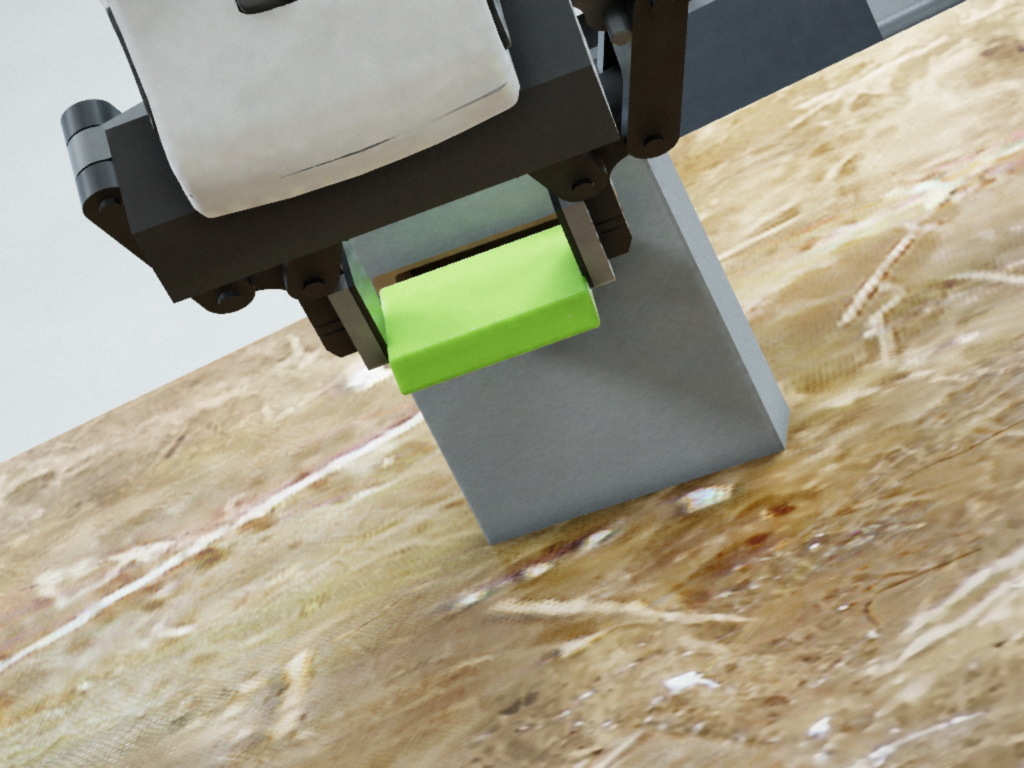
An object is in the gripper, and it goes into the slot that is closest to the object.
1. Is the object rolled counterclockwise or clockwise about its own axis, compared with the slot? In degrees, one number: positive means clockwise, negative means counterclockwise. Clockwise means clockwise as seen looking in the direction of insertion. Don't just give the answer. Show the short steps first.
Across its leading end, its midline runs from (384, 306) to (576, 237)
Matched to the slot, that would run from (388, 313) to (573, 230)
So it's rolled about 5° clockwise
Final answer: 5
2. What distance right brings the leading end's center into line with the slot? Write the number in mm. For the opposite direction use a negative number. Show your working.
Leading end at (480, 272), slot at (498, 263)
Gap along the axis ≈ 11.6 mm
Pushed straight in, it lands at (486, 249)
Its miss has a component of 14.3 px left
Scale that way ≈ 4.17 px/mm
Offset = 14.3 / 4.17 = 3.4 mm
Final answer: 3.4
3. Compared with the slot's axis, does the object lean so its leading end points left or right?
left
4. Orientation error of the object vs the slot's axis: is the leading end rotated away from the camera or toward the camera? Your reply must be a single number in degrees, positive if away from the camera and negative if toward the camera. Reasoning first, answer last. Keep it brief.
Leading end at (480, 272)
30 mm back along its center line: (488, 316)
If it were straight, that would be at (462, 332)
The difference has a component of 20.8 px toward the camera
At about 3.78 px/mm, that's 20.8 / 3.78 = 5.5 mm
Its tail end leans asin(5.5 / 30) = 11° that way, so its leading end points away from the camera
Final answer: 11
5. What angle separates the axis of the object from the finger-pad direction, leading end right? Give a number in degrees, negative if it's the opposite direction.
0
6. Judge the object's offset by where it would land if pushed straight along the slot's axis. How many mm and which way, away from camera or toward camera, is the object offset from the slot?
2.7 mm toward the camera.
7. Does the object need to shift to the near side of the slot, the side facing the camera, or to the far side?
far
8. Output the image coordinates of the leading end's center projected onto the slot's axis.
(491, 285)
